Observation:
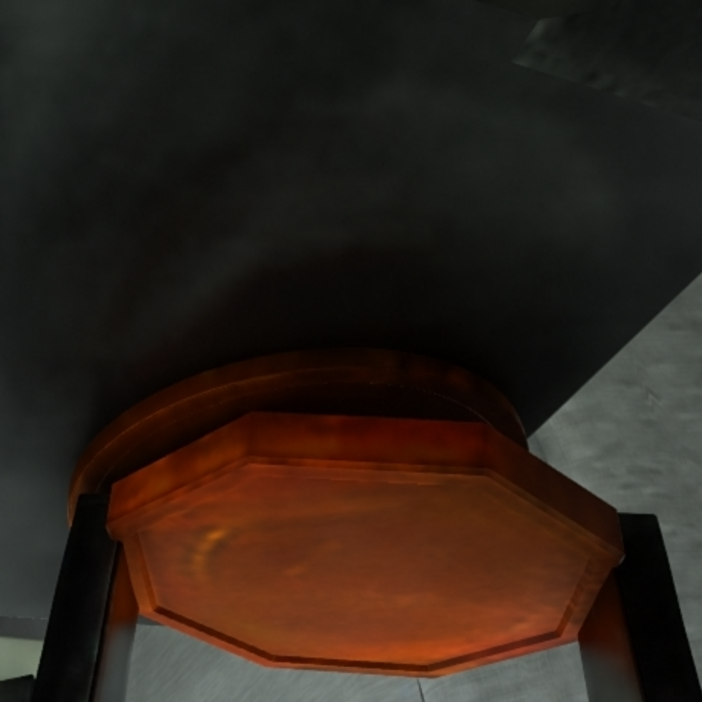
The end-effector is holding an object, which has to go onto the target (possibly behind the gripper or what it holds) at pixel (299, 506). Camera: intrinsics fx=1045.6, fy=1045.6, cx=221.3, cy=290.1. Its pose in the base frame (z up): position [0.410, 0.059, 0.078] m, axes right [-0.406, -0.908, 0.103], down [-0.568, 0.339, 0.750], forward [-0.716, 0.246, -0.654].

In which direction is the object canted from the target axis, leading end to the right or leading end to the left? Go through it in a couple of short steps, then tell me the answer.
Leading end at (356, 539)
10 mm back along its center line: (356, 609)
If it were straight, that would be at (370, 608)
The difference has a component of 14.0 px to the left
At about 7.68 px/mm, that's 14.0 / 7.68 = 1.8 mm
Its tail end leans asin(1.8 / 10) = 10° that way, so its leading end points to the right
Answer: Right

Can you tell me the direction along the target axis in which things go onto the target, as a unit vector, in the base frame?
[0.00, 0.00, -1.00]

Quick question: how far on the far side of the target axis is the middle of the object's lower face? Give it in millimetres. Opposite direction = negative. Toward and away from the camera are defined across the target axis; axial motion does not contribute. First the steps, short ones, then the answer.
Leading end at (356, 539), target at (299, 506)
Gap along the axis ≈ 8.8 mm
Pushed straight on, it lands at (344, 483)
Its miss has a component of 15.1 px nearer to the camera
Scale that way ≈ 3.45 px/mm
Offset = 15.1 / 3.45 = 4.4 mm
Answer: -4.4

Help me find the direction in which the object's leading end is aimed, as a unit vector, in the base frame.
[-0.05, -0.18, -0.98]

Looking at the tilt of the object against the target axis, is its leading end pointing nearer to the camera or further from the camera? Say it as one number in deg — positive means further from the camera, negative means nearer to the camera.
0

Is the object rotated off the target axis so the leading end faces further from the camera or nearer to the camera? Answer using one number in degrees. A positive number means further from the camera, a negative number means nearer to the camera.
0

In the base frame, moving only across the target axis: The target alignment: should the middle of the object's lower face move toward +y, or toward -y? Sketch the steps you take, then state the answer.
Move to the right ≈ -6.9 mm, along [-0.25, -0.97, 0.00]
Move further from the camera ≈ 4.4 mm, along [-0.97, 0.25, 0.00]
y: -6.9 × -0.97 + 4.4 × 0.25 = 7.8 mm
Answer: +y

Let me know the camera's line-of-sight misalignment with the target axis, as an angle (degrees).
61°

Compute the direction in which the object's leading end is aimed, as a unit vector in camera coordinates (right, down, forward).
[0.08, -0.77, 0.63]

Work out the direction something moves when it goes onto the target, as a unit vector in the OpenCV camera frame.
[-0.10, -0.75, 0.65]

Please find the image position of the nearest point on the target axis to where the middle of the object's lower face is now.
(309, 561)
